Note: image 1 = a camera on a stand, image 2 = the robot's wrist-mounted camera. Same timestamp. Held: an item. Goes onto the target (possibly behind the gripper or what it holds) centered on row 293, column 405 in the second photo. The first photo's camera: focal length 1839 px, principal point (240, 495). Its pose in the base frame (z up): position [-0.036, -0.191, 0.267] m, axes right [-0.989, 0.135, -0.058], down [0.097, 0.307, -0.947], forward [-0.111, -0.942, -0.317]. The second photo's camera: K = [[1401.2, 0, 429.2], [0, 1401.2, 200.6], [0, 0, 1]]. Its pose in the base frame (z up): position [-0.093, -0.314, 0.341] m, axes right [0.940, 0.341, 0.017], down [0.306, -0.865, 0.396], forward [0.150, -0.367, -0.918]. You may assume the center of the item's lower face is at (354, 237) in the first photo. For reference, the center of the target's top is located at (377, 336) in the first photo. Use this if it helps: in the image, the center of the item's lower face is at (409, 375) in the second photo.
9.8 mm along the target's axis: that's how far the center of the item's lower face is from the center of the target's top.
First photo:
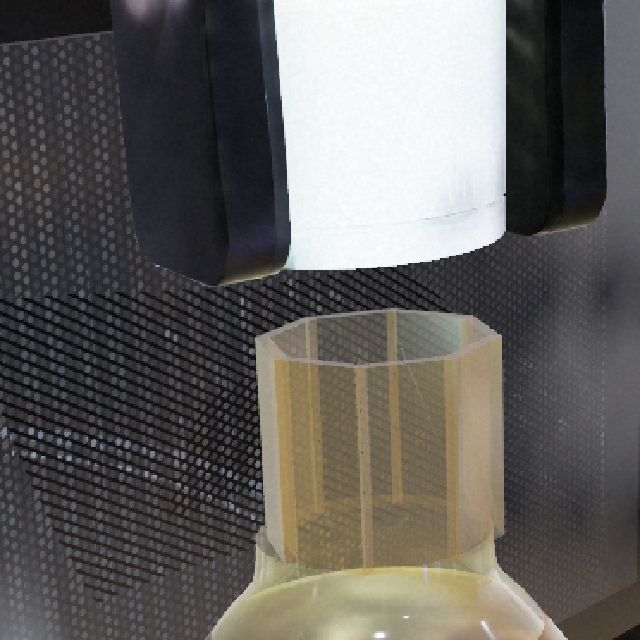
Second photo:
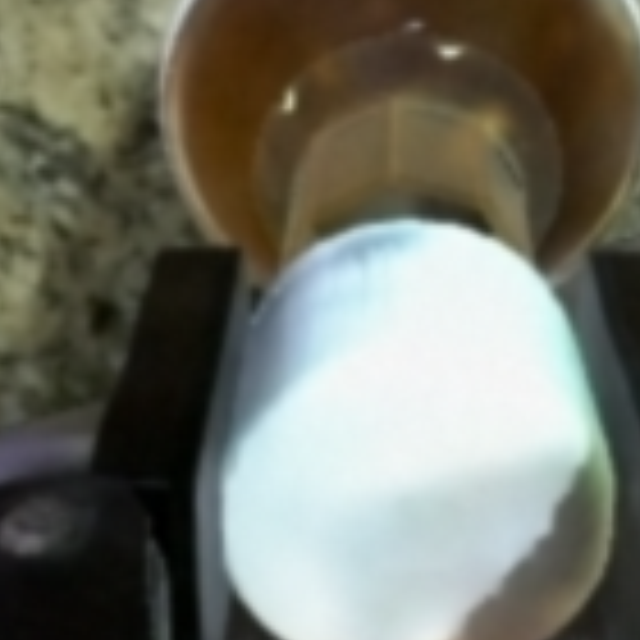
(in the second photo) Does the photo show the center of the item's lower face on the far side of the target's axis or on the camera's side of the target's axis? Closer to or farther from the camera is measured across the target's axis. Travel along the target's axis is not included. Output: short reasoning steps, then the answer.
The second photo: leading end at (409, 375), target at (405, 293)
The first photo: leading end at (354, 237), target at (377, 336)
Let g be the gap along the axis, d the offset away from the second photo's camera, and s the offset to the right in the second photo
s ≈ 0.3 mm
In the second photo it looks 7.4 mm out along the axis: 0.46 g + 0.89 d = 7.4
In the first photo it looks 10.1 mm out along the axis: 0.97 g + 0.2 d - 0.12 s = 10.1
Solving: g = 9.8 mm, d = 3.3 mm
Answer: far side
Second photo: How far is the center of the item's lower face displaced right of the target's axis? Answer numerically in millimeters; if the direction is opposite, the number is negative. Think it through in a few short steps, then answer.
Leading end at (409, 375), target at (405, 293)
Gap along the axis ≈ 9.8 mm
Pushed straight on, it lands at (409, 323)
Its miss has a component of 3.7 px right
Scale that way ≈ 10.47 px/mm
Offset = 3.7 / 10.47 = 0.4 mm
Answer: 0.4
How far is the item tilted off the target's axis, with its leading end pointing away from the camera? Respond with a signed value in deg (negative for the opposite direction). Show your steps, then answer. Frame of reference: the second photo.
Leading end at (409, 375)
20 mm back along its center line: (414, 507)
If it were straight, that would be at (410, 509)
The difference has a component of 1.8 px towards the camera
At about 10.87 px/mm, that's 1.8 / 10.87 = 0.2 mm
Its tail end leans asin(0.2 / 20) = 1° that way, so its leading end points away from the camera
Answer: 1
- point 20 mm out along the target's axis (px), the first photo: (370, 139)
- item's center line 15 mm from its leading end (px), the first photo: (347, 88)
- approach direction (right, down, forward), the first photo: [0.06, 0.95, 0.32]
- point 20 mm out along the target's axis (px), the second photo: (405, 404)
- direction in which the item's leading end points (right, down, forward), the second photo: [-0.03, -0.39, 0.92]
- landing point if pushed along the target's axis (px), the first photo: (357, 331)
